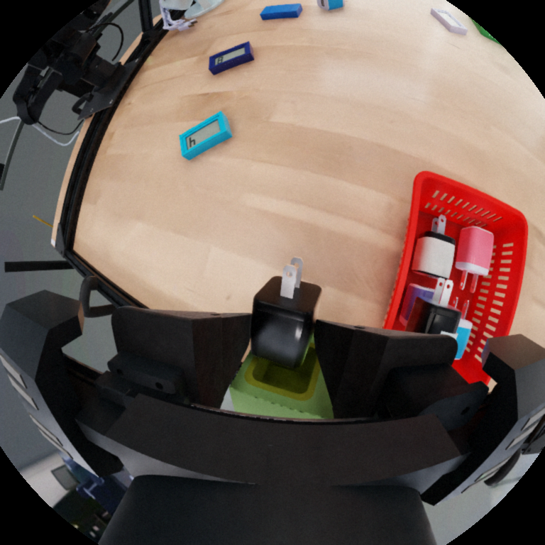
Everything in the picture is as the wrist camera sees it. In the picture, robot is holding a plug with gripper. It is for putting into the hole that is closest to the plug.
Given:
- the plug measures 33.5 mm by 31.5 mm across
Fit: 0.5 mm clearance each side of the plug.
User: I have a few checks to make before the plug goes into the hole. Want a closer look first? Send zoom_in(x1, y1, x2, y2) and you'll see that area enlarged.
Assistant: zoom_in(200, 210, 410, 420)
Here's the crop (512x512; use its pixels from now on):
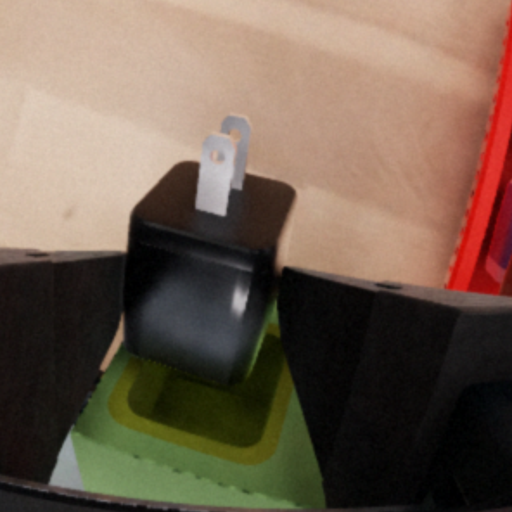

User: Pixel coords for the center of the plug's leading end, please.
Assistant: x=200, y=334

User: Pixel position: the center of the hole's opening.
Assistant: x=211, y=374

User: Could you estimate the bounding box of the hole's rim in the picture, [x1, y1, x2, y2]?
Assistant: [119, 306, 291, 453]

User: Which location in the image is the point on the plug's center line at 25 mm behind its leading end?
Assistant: x=212, y=253

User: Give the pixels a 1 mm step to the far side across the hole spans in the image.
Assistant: 3.4

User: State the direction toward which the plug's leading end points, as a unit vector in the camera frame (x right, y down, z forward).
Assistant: [-0.08, 0.91, 0.40]

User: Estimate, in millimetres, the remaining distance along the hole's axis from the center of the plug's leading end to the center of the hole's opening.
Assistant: 3 mm

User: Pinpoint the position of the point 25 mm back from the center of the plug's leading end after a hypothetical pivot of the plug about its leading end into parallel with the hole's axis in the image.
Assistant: x=208, y=263

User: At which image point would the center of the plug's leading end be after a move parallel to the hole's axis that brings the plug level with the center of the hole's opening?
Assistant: x=199, y=340

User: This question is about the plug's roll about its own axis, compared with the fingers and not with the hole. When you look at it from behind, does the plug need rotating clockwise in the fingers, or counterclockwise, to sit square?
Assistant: counterclockwise

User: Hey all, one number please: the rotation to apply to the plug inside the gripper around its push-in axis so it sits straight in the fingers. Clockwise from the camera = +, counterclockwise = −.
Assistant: -16°

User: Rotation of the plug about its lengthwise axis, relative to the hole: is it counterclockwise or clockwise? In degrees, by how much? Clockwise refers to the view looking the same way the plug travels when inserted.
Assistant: 1° clockwise

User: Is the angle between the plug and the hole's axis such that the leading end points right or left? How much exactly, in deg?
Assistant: 1° left

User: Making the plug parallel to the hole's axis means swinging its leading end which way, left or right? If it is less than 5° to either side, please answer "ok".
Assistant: ok

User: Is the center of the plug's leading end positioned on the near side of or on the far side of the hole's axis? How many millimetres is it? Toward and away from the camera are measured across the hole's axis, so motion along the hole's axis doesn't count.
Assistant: 10 mm to the far side

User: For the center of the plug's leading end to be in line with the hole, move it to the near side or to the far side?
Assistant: near side

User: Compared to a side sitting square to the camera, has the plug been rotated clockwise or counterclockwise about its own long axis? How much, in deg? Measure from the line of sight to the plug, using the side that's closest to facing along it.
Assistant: 13° clockwise

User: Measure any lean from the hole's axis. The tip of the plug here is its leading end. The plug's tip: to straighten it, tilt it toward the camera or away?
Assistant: Away, by 9°.

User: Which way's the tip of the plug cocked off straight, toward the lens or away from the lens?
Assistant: Toward
